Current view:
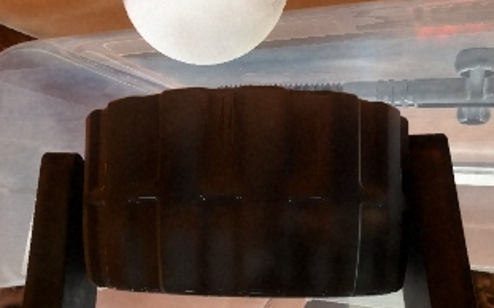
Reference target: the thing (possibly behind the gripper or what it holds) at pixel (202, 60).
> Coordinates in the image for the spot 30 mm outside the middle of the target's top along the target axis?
(199, 200)

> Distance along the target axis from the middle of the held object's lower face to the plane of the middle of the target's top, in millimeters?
15.3 mm

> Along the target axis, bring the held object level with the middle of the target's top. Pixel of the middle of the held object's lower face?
(244, 48)

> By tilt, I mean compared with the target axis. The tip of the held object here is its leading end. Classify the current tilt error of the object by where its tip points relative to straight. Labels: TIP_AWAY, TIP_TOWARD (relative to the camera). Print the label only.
TIP_AWAY

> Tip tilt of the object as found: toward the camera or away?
As found, the tip is tilted 3° away from the camera.

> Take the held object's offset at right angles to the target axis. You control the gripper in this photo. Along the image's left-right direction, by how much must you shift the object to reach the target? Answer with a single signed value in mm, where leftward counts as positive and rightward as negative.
+8.7 mm

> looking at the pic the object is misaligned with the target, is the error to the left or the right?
to the right

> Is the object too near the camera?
Yes

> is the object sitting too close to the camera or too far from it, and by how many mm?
too close to the camera, 9.0 mm
